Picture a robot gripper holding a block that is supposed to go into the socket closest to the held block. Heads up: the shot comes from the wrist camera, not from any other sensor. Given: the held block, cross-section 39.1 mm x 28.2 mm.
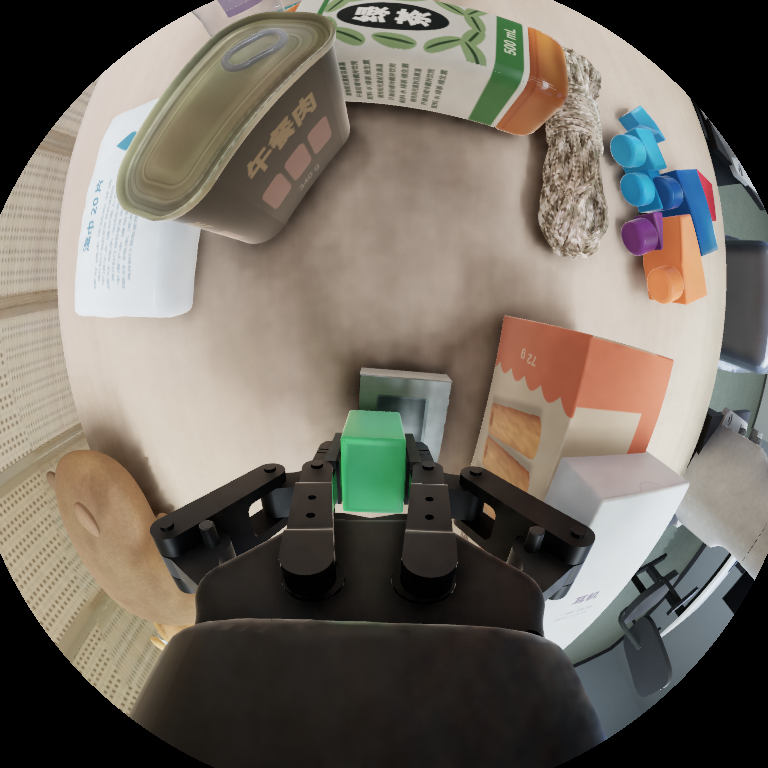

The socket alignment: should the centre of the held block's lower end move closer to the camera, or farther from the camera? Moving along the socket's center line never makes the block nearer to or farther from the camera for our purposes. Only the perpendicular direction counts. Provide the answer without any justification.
Closer
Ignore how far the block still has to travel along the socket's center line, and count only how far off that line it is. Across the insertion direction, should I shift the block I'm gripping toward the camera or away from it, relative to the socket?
I should shift it toward the camera.
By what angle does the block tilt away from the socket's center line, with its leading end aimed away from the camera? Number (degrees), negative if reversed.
+5.5
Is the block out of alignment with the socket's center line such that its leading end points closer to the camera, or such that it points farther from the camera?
Farther
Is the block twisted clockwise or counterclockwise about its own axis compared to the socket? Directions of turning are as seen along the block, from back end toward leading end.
Counterclockwise
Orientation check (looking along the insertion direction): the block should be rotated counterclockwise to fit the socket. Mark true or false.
False
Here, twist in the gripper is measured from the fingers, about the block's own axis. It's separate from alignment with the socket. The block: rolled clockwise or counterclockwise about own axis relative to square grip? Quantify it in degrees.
0.9° clockwise
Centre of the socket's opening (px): (400, 429)
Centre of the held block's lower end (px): (374, 443)
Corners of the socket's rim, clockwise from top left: (377, 394), (430, 398), (421, 460), (372, 457)
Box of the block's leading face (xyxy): [349, 409, 401, 473]
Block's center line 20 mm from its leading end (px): (374, 458)
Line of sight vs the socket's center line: 26.8°
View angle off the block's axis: 23.7°
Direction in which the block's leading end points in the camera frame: [-0.02, -0.21, 0.98]
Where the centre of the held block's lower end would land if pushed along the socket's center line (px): (374, 439)
